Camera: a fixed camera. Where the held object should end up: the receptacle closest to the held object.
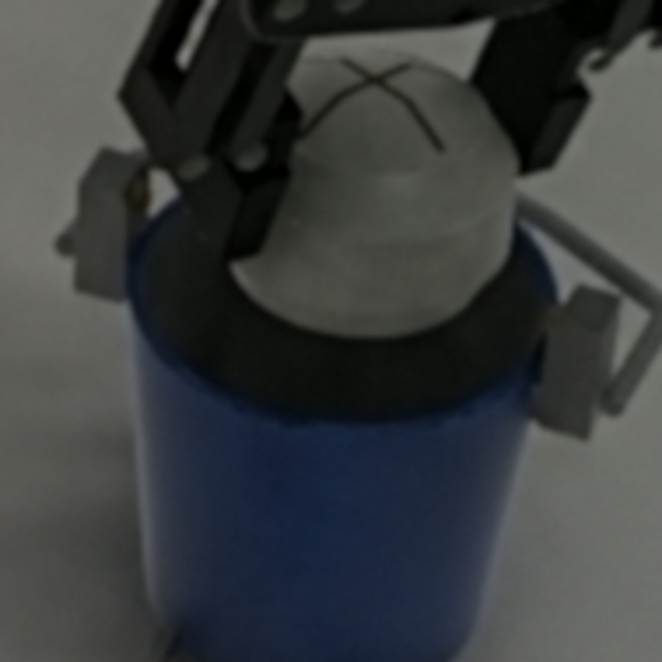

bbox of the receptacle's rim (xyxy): [138, 160, 548, 424]
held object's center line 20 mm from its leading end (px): (366, 159)
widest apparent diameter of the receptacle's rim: 411 px
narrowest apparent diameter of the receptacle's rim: 264 px
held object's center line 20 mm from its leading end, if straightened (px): (365, 166)
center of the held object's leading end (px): (355, 269)

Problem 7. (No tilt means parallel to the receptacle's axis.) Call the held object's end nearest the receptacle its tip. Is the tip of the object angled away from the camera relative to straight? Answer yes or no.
no
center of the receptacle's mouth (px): (344, 288)
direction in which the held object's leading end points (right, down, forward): [-0.10, 0.82, 0.57]
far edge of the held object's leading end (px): (361, 200)
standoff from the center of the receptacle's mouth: 5.8 mm

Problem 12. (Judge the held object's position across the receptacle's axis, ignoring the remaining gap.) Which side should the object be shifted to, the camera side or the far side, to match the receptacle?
The far side, 2.4 mm.

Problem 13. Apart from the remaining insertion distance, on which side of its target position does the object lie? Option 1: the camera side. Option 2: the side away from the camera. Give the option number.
1
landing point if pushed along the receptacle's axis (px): (352, 298)

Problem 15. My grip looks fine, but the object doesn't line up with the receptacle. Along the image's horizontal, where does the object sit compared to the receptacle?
To the right of it.
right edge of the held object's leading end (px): (479, 281)
